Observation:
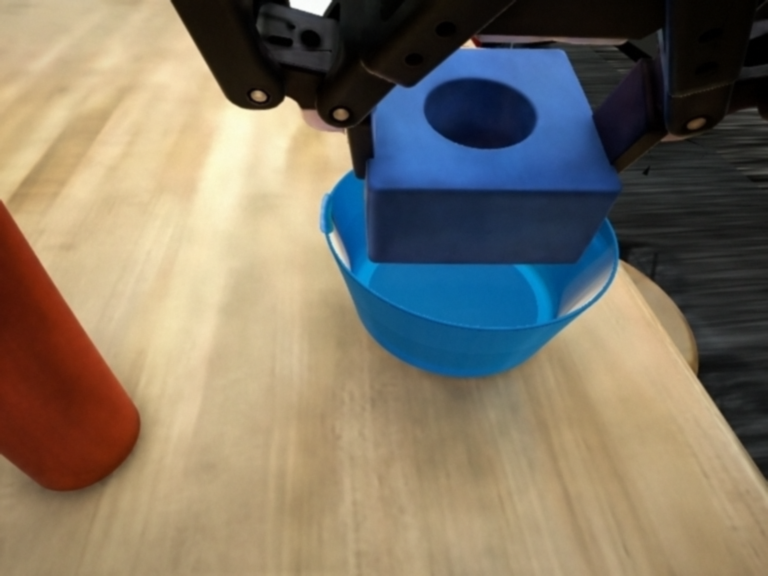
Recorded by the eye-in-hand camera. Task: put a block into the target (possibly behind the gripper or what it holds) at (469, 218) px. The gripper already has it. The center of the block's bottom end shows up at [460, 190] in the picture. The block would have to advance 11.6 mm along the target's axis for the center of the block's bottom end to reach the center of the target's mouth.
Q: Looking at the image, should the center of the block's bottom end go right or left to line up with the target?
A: Right

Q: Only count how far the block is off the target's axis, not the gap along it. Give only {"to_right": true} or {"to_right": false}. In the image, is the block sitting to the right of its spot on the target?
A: {"to_right": false}

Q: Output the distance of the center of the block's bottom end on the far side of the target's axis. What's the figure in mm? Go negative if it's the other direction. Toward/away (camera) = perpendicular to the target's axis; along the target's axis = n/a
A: 1.8

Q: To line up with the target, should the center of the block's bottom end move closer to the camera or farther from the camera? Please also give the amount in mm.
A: 1.8 mm closer

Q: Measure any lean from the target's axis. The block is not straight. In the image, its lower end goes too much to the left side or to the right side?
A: left

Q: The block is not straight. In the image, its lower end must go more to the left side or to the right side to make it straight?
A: right

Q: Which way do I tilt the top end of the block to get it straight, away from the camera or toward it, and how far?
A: Away from the camera, 10 degrees

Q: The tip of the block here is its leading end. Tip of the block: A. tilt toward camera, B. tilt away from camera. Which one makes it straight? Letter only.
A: A

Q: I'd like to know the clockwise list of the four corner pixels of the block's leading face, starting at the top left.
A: [365, 128], [536, 130], [579, 267], [363, 266]

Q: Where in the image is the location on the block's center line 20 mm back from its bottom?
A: [469, 149]

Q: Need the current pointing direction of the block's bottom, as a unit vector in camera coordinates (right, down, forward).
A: [-0.03, 0.56, 0.83]

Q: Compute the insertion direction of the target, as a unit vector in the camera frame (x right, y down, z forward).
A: [-0.04, 0.69, 0.72]

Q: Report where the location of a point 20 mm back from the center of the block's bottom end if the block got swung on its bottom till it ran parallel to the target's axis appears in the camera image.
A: [468, 144]

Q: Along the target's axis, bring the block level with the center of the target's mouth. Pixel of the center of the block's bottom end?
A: [455, 213]

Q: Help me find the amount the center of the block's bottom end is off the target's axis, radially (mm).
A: 6.0
